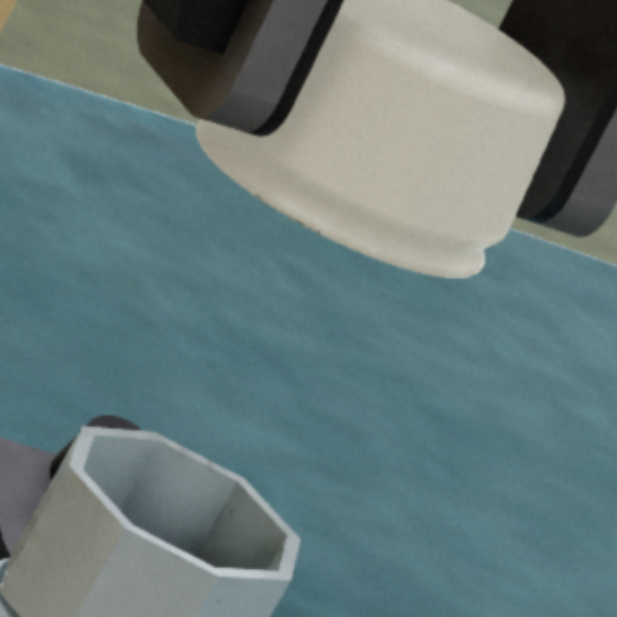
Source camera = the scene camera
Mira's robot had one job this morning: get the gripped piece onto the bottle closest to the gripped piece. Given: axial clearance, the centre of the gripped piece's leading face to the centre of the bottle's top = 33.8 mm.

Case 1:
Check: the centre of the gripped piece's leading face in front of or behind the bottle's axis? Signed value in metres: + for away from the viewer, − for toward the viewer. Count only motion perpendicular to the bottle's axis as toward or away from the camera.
0.0021
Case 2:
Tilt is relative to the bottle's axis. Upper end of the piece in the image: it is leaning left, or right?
left
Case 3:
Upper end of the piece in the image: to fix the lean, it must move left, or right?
right
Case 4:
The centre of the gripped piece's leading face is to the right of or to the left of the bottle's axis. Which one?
Left
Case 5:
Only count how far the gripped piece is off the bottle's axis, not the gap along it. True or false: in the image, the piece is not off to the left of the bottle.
False
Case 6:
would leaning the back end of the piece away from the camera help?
no
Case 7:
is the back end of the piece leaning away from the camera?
yes
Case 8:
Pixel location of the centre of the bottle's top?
(186, 502)
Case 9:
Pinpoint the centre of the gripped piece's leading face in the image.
(338, 199)
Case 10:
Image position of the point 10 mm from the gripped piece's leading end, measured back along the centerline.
(384, 106)
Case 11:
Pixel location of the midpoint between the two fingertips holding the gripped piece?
(390, 80)
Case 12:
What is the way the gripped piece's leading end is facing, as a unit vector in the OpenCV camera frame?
[-0.45, 0.85, 0.29]
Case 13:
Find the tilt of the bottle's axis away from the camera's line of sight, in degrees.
66°
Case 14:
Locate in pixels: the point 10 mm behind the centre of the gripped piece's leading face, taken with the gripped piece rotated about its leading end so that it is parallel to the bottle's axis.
(387, 111)
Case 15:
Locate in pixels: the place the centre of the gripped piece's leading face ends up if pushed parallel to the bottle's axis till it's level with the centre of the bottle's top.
(176, 486)
